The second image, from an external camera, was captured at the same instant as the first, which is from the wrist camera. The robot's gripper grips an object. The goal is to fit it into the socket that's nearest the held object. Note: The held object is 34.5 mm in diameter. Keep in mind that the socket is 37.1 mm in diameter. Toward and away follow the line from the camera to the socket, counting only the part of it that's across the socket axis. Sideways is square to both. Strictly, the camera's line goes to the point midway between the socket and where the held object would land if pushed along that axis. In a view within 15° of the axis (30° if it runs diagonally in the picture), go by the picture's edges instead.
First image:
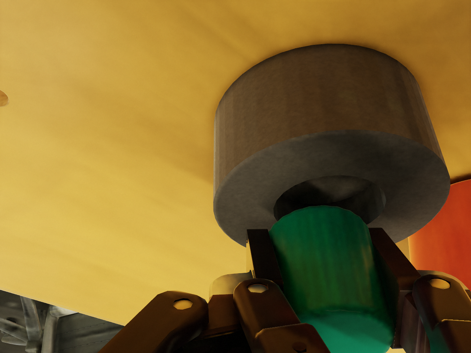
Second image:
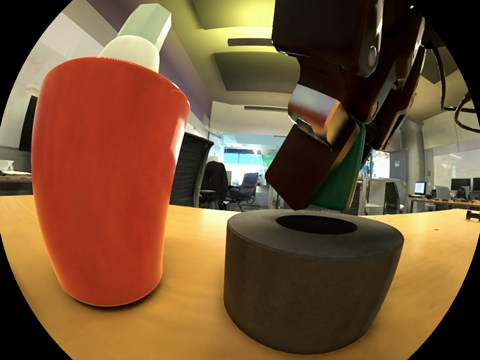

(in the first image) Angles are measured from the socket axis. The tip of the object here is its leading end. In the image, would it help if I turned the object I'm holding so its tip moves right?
Yes
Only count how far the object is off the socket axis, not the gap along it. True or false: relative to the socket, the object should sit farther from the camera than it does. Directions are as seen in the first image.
False
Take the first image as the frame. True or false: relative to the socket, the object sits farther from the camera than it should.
True
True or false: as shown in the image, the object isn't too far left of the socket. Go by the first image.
False
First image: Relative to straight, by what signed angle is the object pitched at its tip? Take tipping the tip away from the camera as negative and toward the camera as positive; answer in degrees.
-13°
